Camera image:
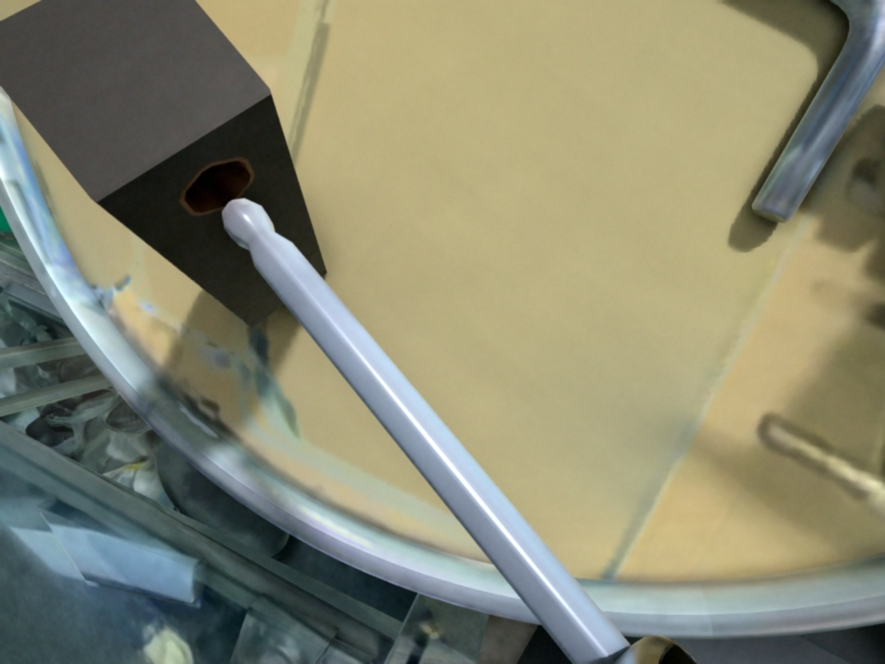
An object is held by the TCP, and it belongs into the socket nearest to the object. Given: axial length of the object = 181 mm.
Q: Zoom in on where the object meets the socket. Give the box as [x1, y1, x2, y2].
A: [140, 80, 400, 340]
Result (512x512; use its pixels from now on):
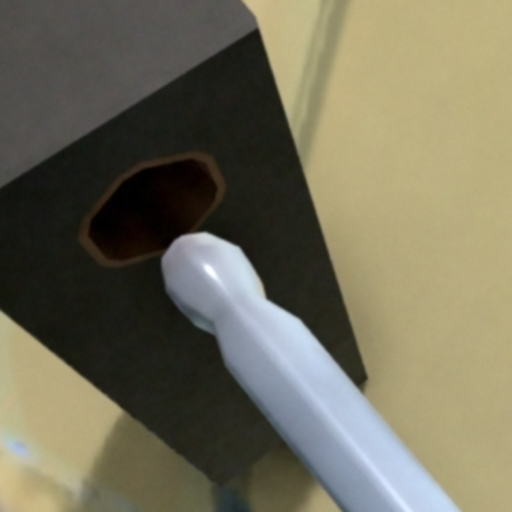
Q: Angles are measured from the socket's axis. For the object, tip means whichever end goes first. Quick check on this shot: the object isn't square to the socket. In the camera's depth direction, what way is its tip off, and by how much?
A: Away from the camera, 11°
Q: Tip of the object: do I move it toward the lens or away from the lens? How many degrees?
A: Toward the lens, 11°
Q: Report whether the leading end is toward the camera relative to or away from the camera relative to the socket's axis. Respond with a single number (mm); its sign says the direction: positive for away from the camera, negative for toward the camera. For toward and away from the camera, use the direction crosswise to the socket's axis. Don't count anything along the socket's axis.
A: -3.7
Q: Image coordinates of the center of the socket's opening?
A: [155, 211]
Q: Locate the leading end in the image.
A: [191, 256]
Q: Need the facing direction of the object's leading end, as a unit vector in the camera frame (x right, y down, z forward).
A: [-0.65, -0.72, 0.24]
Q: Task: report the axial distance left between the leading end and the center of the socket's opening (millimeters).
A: 6.8 mm
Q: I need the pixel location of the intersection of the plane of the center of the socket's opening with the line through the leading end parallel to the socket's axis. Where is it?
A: [137, 191]
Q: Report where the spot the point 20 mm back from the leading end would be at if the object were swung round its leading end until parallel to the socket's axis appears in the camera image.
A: [351, 451]
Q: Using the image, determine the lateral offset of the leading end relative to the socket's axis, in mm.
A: 3.7 mm
